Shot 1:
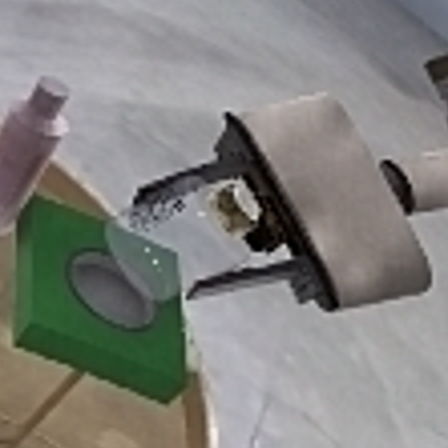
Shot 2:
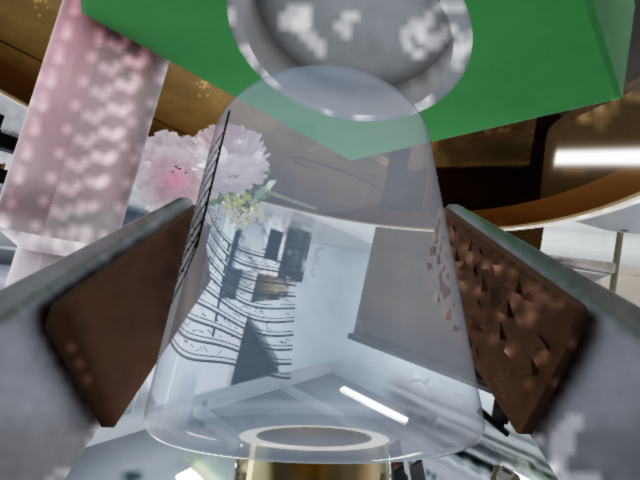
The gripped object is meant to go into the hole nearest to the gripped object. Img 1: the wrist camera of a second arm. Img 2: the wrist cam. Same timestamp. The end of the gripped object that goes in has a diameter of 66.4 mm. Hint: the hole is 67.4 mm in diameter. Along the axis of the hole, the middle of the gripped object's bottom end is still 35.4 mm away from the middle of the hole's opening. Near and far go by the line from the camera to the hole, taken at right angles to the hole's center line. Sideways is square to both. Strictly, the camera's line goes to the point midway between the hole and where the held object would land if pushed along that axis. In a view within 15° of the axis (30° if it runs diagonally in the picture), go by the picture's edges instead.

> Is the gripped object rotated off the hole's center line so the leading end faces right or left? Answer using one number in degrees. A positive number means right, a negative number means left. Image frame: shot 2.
-9

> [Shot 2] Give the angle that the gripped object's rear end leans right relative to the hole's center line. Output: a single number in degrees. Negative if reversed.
+9

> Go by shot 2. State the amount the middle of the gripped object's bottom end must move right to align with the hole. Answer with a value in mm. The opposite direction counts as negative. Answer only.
0

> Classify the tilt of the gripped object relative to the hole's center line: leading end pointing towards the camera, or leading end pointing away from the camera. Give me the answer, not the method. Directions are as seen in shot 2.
away
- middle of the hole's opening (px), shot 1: (113, 288)
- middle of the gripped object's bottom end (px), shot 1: (135, 261)
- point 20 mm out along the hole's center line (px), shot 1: (126, 273)
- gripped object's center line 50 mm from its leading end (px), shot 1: (191, 231)
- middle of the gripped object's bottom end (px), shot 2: (321, 159)
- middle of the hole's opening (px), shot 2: (344, 59)
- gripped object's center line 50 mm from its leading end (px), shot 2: (317, 313)
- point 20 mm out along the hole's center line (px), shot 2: (331, 114)
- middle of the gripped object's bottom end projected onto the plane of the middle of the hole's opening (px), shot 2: (344, 60)
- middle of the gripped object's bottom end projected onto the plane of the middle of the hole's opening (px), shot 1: (113, 289)
